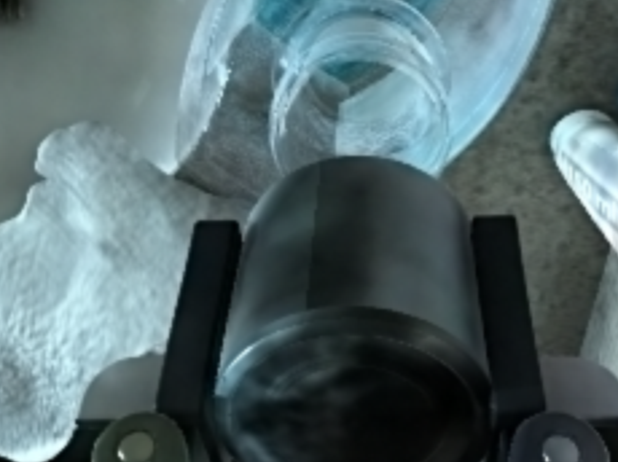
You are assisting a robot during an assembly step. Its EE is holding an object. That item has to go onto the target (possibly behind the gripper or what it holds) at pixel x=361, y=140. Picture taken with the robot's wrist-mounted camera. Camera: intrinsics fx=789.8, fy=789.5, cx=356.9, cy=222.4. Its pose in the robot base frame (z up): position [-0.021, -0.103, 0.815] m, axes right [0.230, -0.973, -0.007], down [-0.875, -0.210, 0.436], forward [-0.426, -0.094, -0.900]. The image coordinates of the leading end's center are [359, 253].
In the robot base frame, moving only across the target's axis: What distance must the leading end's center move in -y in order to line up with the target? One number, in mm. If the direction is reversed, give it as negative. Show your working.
Move right ≈ 0.1 mm, along [0.22, -0.97, 0.00]
Move away from the camera ≈ -17.1 mm, along [-0.97, -0.22, 0.00]
y: 0.1 × -0.97 + -17.1 × -0.22 = 3.7 mm
Answer: -3.7
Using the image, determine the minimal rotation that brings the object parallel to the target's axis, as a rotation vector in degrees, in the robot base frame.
[-1, 8, 0]
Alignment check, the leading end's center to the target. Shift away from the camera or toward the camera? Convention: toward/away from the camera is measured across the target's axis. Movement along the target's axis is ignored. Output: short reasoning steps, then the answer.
Leading end at [359, 253], target at [361, 140]
Gap along the axis ≈ 14.0 mm
Pushed straight on, it lands at [359, 220]
Its miss has a component of 80.2 px away from the camera
Scale that way ≈ 4.68 px/mm
Offset = 80.2 / 4.68 = 17.1 mm
Answer: toward
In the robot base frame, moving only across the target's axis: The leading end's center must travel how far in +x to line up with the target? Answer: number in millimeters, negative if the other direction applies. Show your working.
Move right ≈ 0.1 mm, along [0.22, -0.97, 0.00]
Move away from the camera ≈ -17.1 mm, along [-0.97, -0.22, 0.00]
x: 0.1 × 0.22 + -17.1 × -0.97 = 16.6 mm
Answer: 16.6
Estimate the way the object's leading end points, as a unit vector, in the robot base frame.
[0.14, 0.02, -0.99]
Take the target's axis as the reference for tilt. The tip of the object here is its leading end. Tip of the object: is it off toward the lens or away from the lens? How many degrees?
Toward the lens, 8°
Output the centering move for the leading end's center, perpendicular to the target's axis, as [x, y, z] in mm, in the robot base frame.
[16.7, 3.8, 0.0]
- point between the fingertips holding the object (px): [359, 249]
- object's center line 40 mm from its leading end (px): [353, 417]
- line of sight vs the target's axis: 20°
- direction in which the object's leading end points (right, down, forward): [0.02, -0.56, 0.83]
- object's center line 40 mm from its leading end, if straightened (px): [358, 387]
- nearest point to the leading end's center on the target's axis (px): [360, 167]
